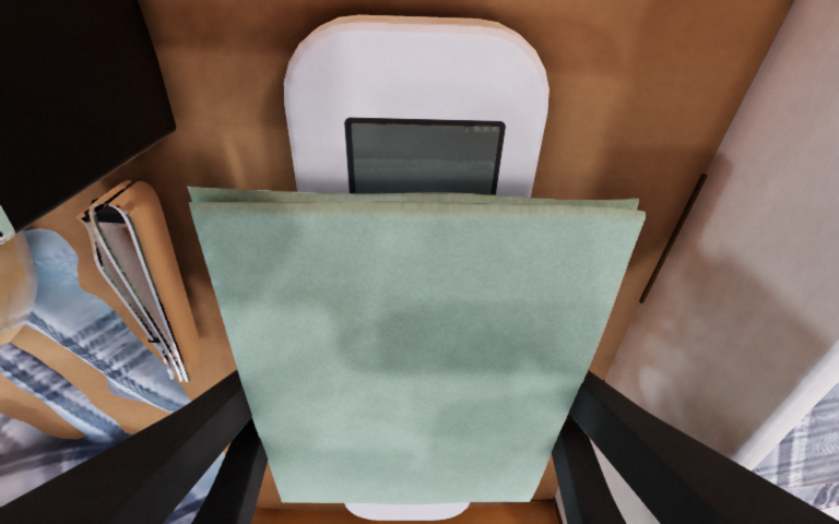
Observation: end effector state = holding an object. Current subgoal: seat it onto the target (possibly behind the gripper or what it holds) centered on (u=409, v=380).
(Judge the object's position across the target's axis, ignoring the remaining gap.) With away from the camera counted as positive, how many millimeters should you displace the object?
3 mm
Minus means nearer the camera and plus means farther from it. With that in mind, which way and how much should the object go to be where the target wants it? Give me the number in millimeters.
+3 mm
